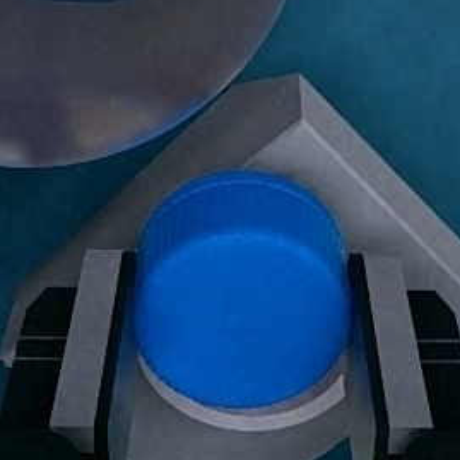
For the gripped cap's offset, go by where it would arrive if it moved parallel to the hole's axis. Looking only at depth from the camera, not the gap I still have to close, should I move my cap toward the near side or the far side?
Toward the far side.
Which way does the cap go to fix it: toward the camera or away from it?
Away from the camera, 16.9 mm.
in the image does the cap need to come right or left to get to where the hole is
right
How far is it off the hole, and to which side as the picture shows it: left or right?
2.1 mm to the left
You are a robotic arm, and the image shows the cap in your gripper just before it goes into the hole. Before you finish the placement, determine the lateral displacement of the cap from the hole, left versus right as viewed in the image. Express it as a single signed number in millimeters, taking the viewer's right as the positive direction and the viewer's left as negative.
-2.1 mm
